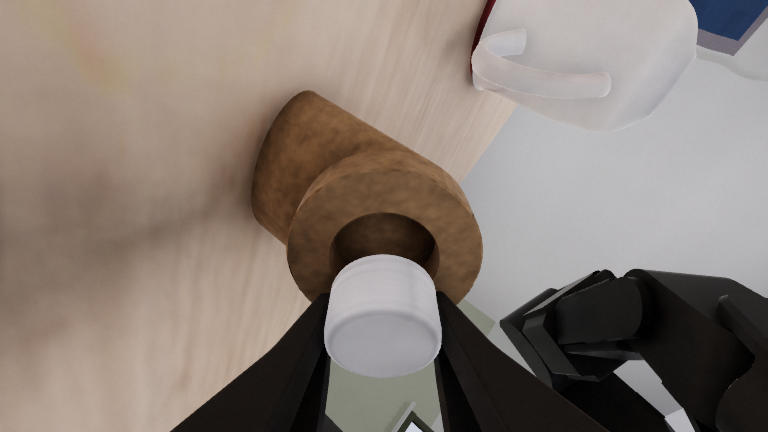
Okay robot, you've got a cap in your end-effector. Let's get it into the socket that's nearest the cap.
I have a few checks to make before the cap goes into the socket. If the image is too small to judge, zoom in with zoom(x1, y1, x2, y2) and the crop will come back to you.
zoom(310, 180, 530, 400)
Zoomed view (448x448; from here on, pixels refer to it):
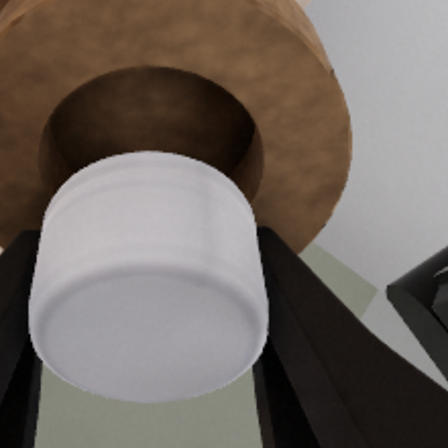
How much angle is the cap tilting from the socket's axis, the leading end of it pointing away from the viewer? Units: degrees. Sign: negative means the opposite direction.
-6.0
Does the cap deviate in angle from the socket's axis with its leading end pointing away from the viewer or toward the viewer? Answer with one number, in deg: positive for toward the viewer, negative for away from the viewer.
+6.0
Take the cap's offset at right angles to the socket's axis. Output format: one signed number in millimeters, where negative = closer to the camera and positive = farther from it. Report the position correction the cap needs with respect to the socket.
-8.9
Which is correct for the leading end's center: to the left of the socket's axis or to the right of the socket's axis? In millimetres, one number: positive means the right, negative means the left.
0.0
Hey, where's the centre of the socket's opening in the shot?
(151, 165)
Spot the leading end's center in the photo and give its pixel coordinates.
(149, 221)
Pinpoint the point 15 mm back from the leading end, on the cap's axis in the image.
(148, 300)
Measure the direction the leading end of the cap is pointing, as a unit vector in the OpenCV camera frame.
[0.00, -0.57, 0.82]
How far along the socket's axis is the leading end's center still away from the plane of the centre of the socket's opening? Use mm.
2.5 mm
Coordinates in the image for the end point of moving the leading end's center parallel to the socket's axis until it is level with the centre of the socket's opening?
(149, 210)
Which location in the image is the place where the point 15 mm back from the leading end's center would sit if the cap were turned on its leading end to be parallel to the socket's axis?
(147, 293)
